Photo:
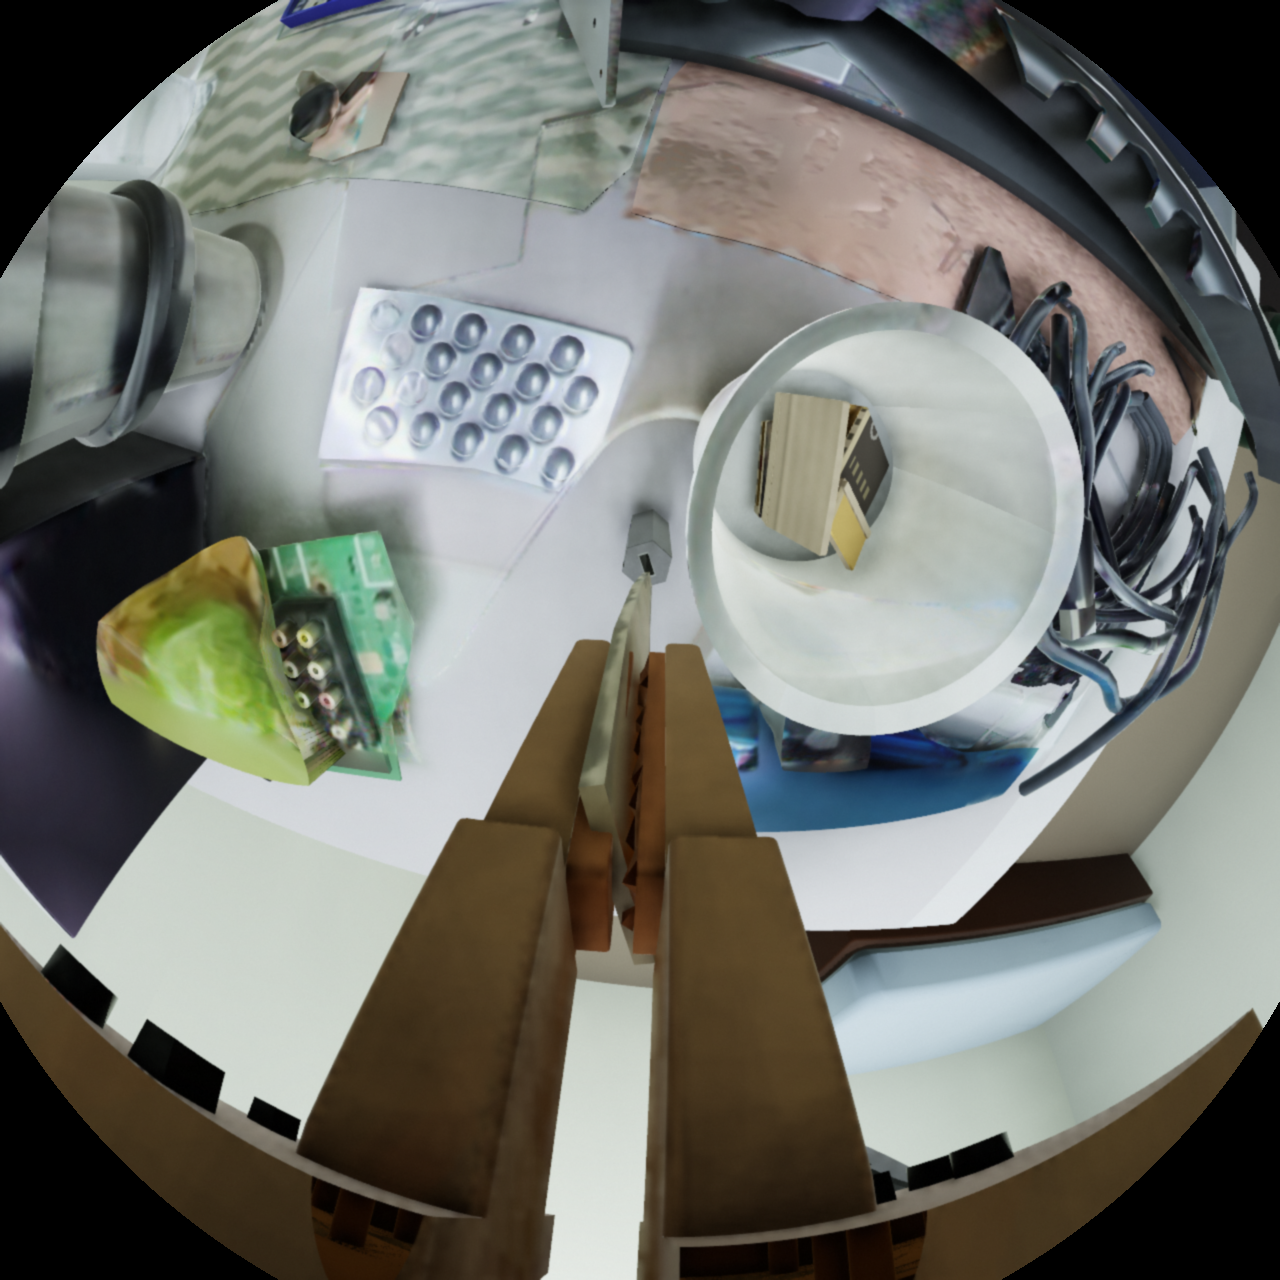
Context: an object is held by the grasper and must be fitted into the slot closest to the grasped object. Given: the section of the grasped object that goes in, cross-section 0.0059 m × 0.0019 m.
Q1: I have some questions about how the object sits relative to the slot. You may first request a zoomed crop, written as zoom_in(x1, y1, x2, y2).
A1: zoom_in(580, 510, 700, 630)
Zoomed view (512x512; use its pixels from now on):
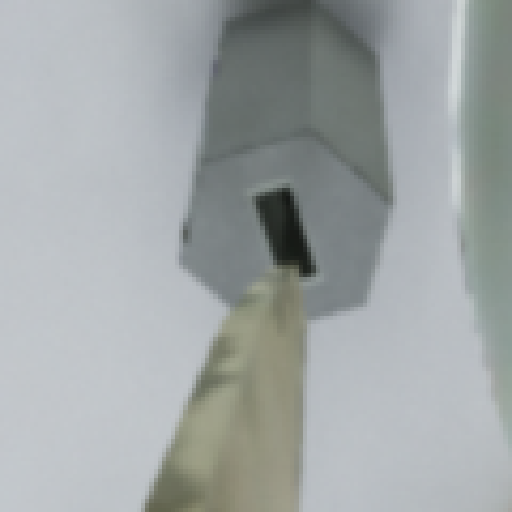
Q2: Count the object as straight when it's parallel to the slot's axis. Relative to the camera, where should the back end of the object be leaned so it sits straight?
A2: Away from the camera
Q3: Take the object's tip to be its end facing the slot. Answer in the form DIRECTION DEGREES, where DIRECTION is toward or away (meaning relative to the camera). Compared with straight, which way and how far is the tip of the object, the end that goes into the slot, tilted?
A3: away 9
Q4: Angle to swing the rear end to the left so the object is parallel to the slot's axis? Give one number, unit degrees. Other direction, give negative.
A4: -1
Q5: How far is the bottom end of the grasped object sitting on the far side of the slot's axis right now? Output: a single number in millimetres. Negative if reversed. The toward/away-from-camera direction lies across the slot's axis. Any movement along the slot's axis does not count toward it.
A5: 0
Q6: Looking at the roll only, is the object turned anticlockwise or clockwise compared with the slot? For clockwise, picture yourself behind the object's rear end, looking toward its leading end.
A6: Clockwise
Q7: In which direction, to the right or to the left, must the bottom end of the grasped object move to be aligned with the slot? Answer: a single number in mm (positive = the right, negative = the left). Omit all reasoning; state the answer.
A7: 0
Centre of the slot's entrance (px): x=285, y=235
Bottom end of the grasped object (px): x=284, y=273
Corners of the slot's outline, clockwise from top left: x=251, y=196, x=289, y=185, x=318, y=274, x=281, y=284
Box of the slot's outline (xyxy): [251, 185, 318, 284]
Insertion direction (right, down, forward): [0.03, -0.48, 0.88]
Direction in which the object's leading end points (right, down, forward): [0.04, -0.33, 0.94]
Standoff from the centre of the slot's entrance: 8 mm
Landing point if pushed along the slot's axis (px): x=285, y=232
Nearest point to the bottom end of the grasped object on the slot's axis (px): x=283, y=276
